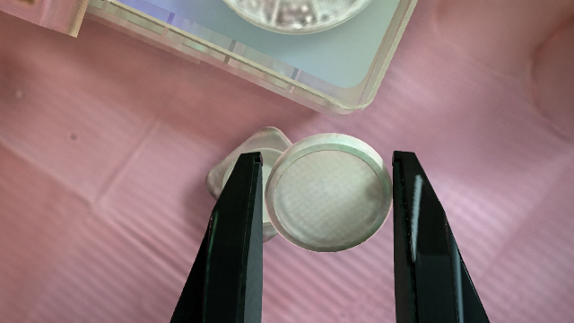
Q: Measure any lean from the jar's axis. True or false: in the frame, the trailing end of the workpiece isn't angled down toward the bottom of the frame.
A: False
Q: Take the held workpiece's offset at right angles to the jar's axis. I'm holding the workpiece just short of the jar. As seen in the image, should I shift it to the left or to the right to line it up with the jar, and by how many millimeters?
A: To the left, 21.1 mm
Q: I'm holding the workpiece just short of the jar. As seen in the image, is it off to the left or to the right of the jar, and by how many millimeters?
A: To the right, 21.1 mm
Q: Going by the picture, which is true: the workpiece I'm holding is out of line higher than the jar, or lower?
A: higher
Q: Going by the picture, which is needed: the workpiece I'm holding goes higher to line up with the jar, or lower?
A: lower
